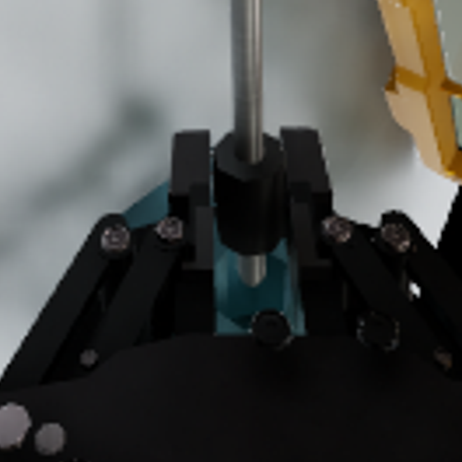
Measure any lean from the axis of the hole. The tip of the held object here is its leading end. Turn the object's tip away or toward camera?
away
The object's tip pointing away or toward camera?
toward
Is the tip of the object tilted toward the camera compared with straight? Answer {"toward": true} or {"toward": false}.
{"toward": true}
